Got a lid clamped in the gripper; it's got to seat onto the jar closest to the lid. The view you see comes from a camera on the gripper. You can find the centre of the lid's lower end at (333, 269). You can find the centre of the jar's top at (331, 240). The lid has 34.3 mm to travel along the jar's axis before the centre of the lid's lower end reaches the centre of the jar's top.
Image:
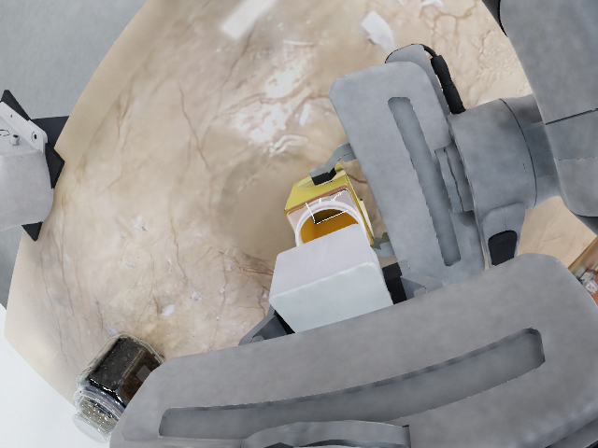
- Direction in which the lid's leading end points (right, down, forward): [0.00, -0.56, 0.83]
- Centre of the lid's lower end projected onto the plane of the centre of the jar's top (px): (331, 246)
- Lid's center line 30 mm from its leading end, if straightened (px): (335, 297)
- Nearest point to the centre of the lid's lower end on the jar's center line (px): (333, 262)

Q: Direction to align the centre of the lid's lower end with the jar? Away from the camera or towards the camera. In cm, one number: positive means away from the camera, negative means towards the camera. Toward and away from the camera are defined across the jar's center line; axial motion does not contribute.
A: -0.5

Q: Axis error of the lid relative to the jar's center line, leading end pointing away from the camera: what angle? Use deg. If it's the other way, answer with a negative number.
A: -15

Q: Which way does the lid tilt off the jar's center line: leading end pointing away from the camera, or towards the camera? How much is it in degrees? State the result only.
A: Towards, 15 degrees
